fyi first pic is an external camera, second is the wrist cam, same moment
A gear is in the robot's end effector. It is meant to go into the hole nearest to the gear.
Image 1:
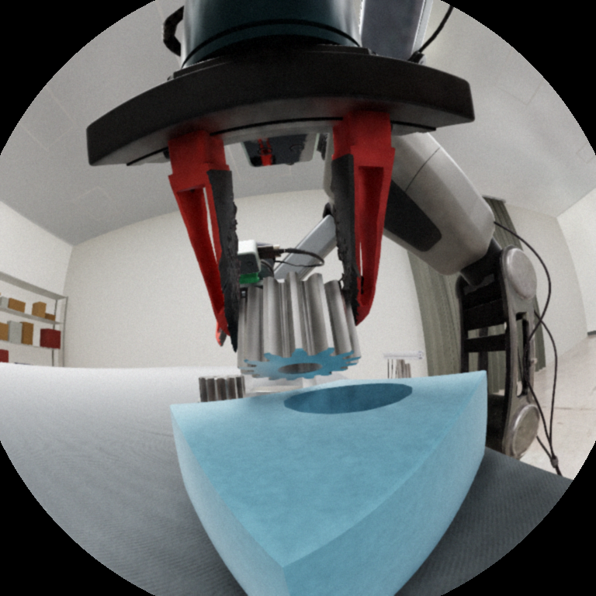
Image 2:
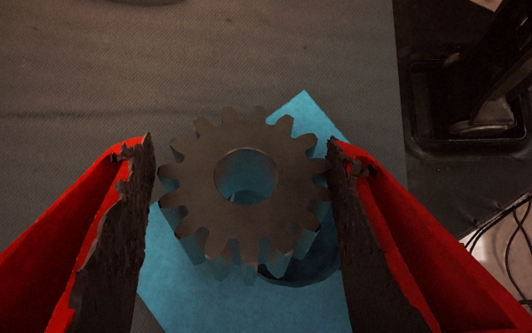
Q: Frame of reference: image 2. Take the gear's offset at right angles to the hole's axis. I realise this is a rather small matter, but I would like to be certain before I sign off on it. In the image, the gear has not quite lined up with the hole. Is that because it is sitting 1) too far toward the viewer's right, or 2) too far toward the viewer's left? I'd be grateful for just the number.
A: 2
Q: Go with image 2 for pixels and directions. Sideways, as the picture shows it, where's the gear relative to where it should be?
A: Too far left
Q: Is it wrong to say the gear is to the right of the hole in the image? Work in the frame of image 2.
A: Yes
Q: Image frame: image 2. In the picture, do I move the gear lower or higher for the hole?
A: Move it lower in the picture.
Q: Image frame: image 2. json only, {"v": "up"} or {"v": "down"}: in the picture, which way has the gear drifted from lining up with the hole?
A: {"v": "up"}
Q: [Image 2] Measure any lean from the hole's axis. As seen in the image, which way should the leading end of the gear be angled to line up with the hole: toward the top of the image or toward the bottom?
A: top
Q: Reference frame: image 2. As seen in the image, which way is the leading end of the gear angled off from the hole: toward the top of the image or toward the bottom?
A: bottom
